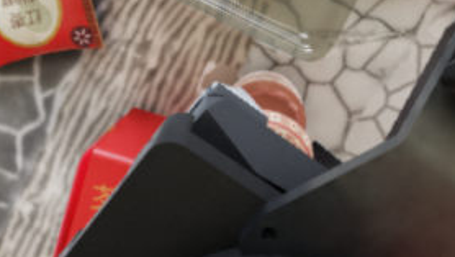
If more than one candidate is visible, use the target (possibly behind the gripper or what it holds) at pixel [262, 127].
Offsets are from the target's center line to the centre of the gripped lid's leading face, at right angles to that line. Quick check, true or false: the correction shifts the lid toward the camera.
True
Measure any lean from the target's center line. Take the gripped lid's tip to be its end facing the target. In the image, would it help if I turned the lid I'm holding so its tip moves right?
No
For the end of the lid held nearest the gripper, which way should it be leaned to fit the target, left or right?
right
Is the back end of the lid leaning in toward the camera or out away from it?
away
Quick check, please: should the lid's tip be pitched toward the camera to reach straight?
No
